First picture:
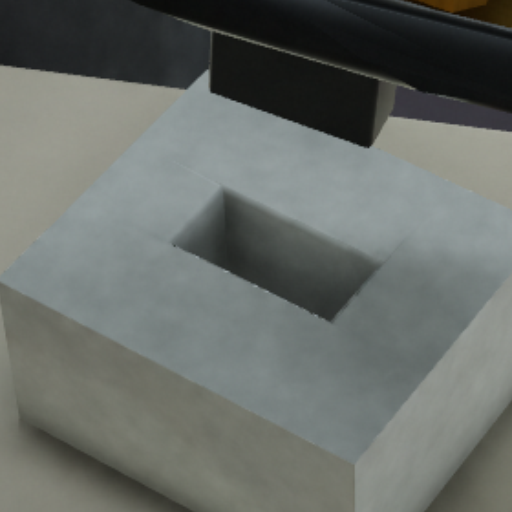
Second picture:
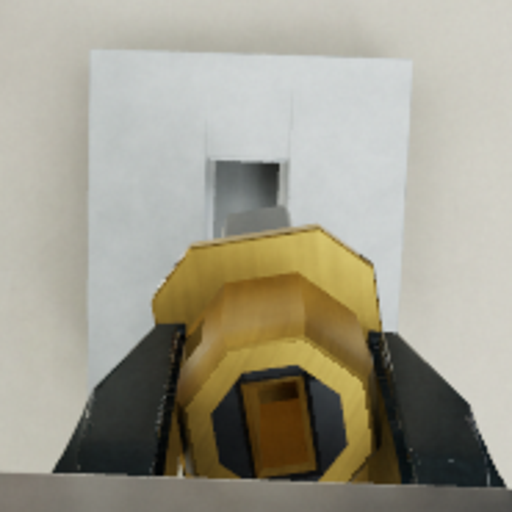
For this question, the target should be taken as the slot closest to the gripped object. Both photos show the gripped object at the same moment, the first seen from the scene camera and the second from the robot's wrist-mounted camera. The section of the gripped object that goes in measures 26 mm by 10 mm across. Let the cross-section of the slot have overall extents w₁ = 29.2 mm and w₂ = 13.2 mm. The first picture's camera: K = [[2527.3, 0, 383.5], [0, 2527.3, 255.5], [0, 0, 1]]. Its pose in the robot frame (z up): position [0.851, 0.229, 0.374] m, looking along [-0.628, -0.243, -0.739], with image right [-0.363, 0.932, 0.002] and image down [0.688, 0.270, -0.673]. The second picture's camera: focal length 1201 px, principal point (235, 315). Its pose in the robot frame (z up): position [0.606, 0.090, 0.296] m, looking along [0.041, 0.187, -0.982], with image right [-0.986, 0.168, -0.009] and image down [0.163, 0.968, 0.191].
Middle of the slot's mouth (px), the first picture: (275, 252)
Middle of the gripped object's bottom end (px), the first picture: (300, 101)
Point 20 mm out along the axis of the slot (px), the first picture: (271, 162)
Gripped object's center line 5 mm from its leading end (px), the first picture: (302, 78)
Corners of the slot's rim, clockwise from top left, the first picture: (221, 187), (381, 263), (331, 320), (170, 242)
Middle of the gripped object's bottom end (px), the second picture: (268, 291)
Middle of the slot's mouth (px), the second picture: (245, 243)
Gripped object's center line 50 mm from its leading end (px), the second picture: (277, 406)
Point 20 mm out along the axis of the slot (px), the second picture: (245, 259)
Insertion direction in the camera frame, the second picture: [0.01, -0.19, 0.98]
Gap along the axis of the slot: 31.1 mm
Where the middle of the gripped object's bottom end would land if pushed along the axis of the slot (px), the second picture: (265, 261)
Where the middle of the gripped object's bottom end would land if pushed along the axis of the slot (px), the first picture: (305, 245)
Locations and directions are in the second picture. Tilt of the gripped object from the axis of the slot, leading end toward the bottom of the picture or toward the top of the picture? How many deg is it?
Up, 5°
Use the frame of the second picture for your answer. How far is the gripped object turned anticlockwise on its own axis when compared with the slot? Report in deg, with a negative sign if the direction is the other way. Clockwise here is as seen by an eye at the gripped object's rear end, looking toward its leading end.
+11
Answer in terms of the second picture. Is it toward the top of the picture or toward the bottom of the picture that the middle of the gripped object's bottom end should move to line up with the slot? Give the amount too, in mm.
Up, 3.2 mm
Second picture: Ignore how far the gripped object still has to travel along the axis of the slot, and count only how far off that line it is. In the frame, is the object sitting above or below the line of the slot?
Below
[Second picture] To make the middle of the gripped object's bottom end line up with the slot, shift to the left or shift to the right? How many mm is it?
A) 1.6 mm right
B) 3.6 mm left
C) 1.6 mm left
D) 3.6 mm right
B
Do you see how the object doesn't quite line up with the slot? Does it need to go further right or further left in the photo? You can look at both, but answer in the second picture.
It needs to go further left.
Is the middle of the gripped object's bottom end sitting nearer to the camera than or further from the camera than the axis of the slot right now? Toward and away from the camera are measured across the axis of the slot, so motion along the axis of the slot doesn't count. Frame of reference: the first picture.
Further
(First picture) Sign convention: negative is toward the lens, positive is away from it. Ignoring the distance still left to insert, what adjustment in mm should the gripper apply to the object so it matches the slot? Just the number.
-1.2
